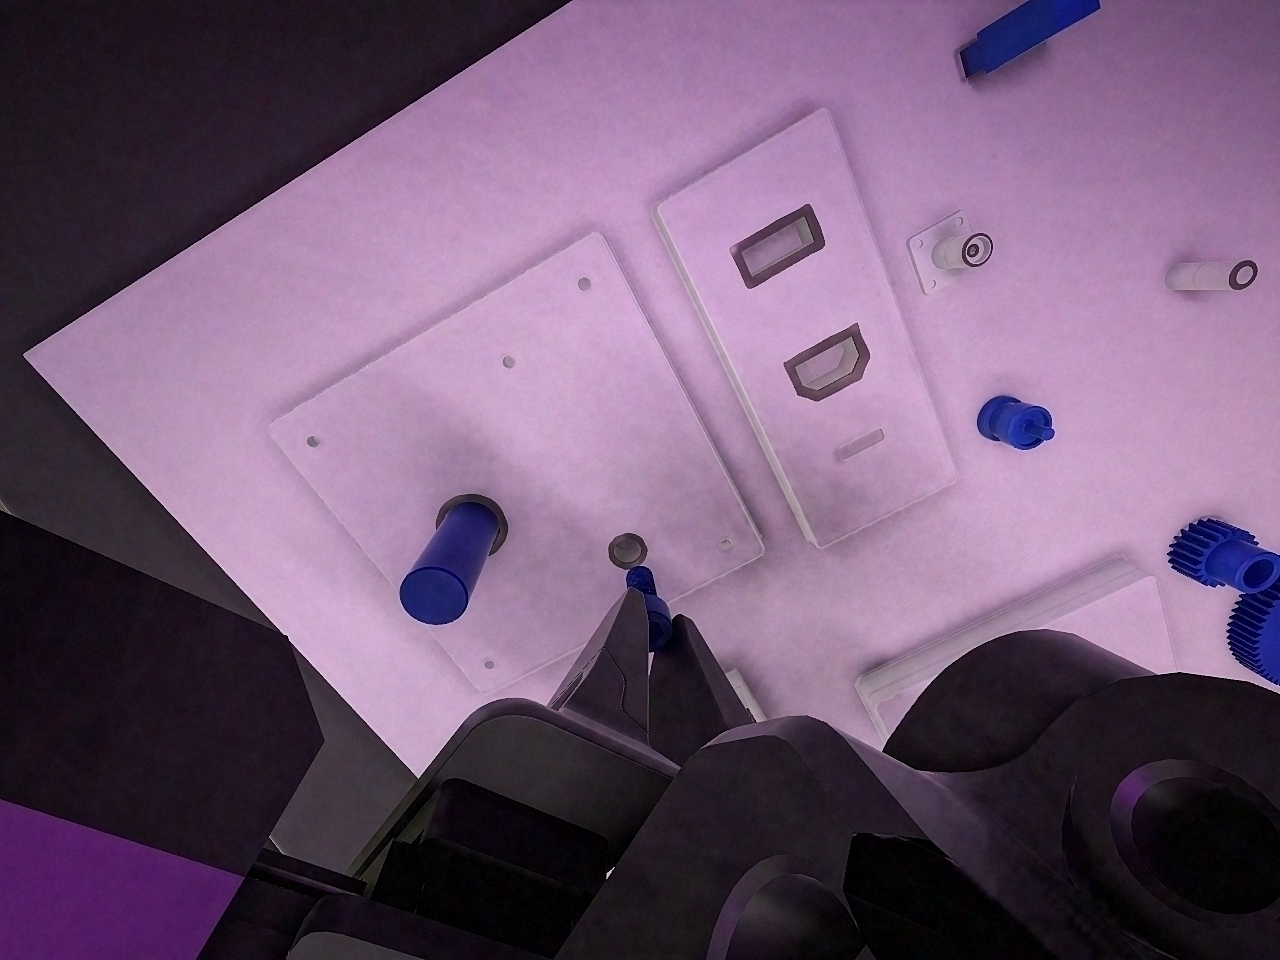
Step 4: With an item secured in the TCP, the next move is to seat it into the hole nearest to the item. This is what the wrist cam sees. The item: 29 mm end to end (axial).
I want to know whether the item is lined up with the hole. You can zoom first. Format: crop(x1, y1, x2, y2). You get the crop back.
crop(590, 520, 690, 620)
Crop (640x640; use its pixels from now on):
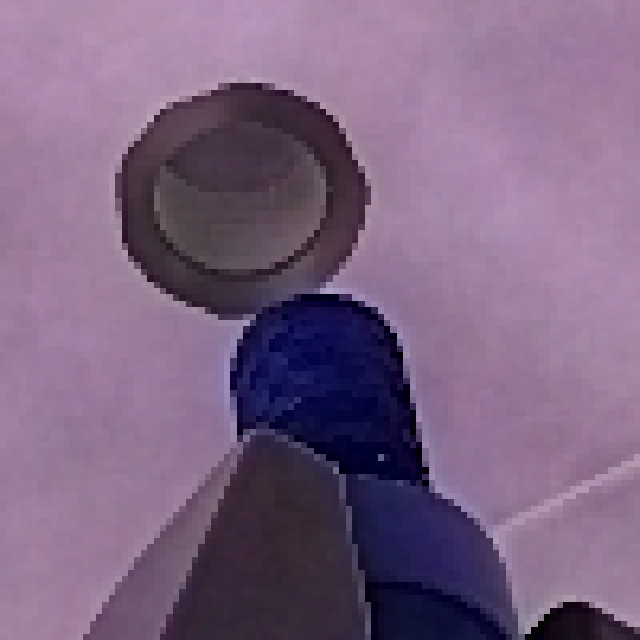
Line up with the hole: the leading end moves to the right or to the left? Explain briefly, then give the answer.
Leading end at (315, 363), hole at (241, 202)
Gap along the axis ≈ 11.9 mm
Pushed straight in, it lands at (300, 247)
Its miss has a component of 53.2 px to the right
Scale that way ≈ 19.86 px/mm
Offset = 53.2 / 19.86 = 2.7 mm
Answer: Left
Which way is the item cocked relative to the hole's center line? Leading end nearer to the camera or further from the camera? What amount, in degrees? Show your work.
If it were straight, the item would be seen about 29° from end-on
It's seen about 29° from end-on
Its tail end leans 29 - 29 = 0°
Answer: 0 degrees
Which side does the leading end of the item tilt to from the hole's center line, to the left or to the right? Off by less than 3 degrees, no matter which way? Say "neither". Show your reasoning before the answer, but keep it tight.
Leading end at (315, 363)
10 mm back along its center line: (331, 474)
If it were straight, that would be at (330, 474)
The difference has a component of 0.8 px to the right
At about 22.39 px/mm, that's 0.8 / 22.39 = 0.0 mm
Its tail end leans asin(0.0 / 10) = 0° that way
Answer: neither
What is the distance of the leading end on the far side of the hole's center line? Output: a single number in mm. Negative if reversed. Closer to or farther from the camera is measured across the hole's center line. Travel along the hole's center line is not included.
2.9
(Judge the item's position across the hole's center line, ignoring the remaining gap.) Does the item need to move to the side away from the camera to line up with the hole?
No
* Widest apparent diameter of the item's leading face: 175 px
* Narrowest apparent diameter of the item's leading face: 155 px
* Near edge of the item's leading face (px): (306, 285)
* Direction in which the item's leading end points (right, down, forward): [-0.07, -0.33, 0.94]
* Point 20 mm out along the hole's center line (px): (262, 403)
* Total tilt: 0 degrees
